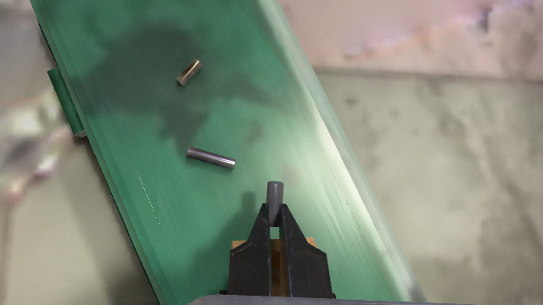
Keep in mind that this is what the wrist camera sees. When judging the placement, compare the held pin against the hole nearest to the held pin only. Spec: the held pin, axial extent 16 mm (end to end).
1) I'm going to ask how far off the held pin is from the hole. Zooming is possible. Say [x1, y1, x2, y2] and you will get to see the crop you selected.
[170, 120, 330, 280]
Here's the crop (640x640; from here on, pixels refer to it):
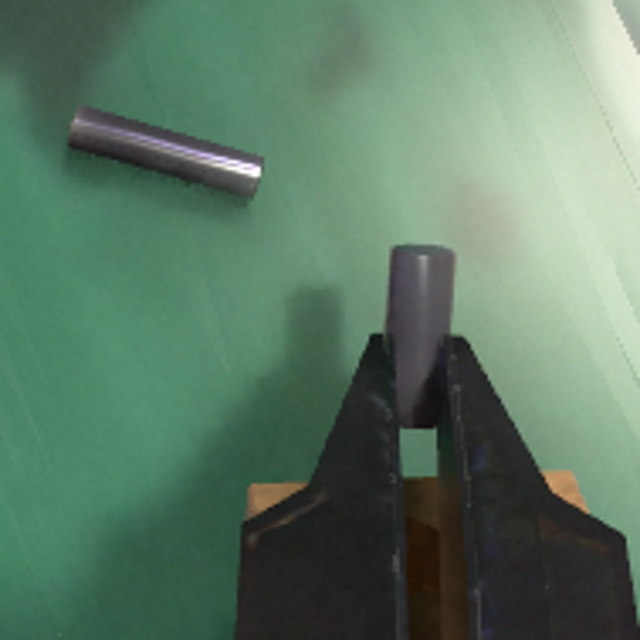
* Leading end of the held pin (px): [411, 421]
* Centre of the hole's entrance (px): [396, 555]
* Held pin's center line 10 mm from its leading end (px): [419, 310]
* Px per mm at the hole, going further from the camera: 7.2
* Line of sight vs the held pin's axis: 73 deg
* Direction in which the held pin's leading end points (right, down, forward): [-0.06, 0.99, 0.16]
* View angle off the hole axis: 52 deg
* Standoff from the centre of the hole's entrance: 8.3 mm
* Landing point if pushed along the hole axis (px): [404, 499]

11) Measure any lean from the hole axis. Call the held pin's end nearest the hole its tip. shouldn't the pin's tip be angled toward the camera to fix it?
no

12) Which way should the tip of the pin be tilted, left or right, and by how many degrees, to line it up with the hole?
Left, 2 degrees

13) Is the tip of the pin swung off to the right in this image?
Yes.

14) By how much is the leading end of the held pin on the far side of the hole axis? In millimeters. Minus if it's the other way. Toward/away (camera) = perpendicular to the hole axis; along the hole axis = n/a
+8.2
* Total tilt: 18 deg
